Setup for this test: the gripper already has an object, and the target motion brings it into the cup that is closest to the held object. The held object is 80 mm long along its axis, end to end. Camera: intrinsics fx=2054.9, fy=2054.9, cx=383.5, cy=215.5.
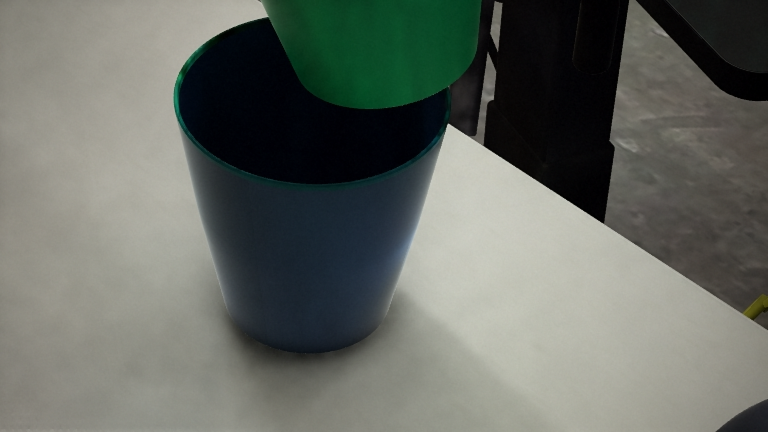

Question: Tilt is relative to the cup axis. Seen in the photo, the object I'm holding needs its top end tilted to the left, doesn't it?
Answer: No

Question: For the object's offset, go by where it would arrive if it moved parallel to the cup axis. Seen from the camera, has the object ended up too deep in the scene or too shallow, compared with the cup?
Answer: Too deep

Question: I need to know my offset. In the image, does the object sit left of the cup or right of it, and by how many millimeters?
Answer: Right of it, 20 mm
